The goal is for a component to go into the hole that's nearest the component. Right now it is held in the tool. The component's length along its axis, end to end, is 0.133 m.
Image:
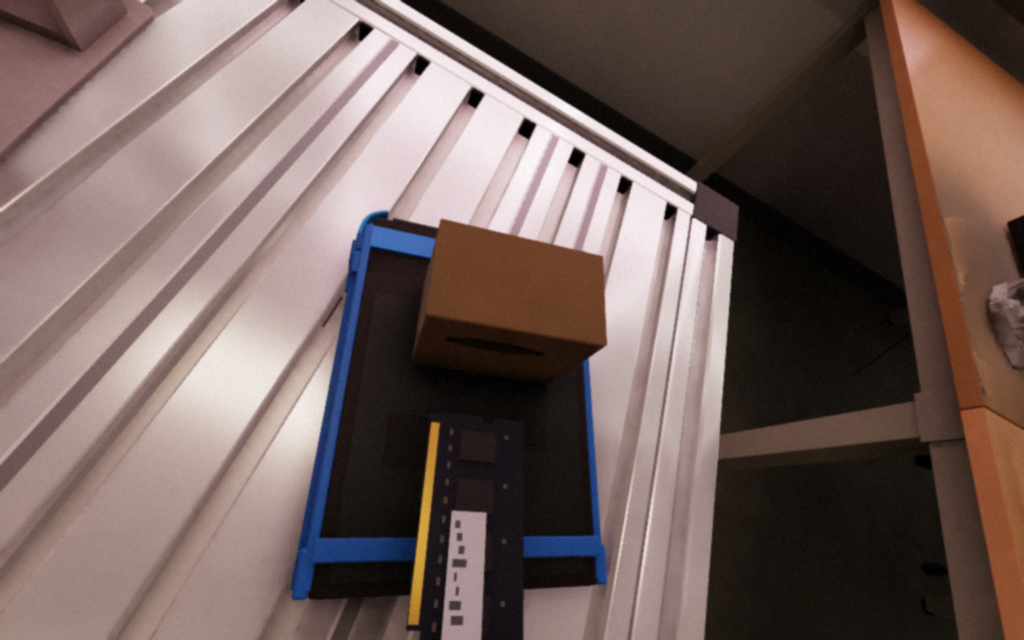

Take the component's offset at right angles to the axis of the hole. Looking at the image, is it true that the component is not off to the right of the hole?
Yes
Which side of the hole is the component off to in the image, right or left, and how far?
Left, 4 mm
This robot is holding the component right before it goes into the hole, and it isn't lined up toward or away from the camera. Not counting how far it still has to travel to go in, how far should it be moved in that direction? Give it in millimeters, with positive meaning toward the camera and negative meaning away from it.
-2 mm
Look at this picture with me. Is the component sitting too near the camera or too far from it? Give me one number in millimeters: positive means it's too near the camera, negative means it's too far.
+2 mm
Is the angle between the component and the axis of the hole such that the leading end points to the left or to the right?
Left
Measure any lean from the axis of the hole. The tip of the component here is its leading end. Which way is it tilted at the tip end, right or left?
left
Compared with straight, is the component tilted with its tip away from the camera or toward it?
It's tilted with its tip away from the camera.
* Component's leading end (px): (478, 417)
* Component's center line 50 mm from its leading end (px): (467, 604)
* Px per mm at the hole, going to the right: 2.9
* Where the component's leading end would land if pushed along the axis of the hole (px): (484, 344)
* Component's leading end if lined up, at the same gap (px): (491, 419)
